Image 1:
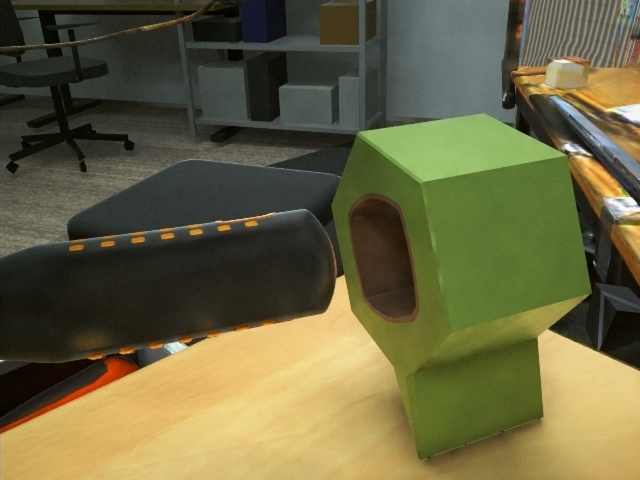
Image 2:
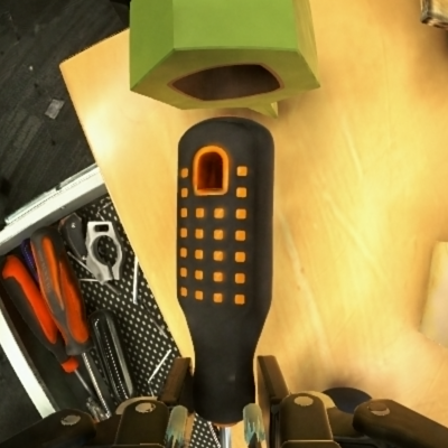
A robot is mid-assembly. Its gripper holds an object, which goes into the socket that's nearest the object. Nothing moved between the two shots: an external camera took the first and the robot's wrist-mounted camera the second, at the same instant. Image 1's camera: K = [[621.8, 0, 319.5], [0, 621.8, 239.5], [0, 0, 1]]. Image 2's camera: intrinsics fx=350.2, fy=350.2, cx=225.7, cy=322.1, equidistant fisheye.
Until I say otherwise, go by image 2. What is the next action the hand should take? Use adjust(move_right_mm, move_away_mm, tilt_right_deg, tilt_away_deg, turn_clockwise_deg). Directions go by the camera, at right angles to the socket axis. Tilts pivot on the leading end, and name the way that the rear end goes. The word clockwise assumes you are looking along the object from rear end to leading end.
adjust(0.4, 2.7, 4, 1, 0)

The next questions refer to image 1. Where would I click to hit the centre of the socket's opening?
(380, 258)

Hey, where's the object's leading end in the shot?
(332, 258)

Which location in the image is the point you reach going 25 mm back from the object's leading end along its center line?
(233, 275)

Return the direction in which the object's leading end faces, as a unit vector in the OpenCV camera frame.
[0.95, -0.15, 0.28]

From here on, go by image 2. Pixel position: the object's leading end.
(228, 117)

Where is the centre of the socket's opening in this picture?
(227, 84)

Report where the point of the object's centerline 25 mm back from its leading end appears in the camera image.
(227, 190)

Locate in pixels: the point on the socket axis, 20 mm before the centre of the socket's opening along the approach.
(230, 138)

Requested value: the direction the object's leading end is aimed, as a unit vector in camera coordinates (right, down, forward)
[0.01, -0.96, -0.28]

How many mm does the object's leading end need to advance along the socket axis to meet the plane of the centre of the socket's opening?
13.3 mm

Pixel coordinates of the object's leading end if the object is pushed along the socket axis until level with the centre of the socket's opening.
(226, 81)

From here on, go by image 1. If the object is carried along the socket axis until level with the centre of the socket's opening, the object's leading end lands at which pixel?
(379, 248)

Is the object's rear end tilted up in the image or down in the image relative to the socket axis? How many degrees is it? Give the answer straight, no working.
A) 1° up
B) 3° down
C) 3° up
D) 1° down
C

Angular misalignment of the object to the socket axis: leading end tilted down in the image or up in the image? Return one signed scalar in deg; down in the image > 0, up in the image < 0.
3
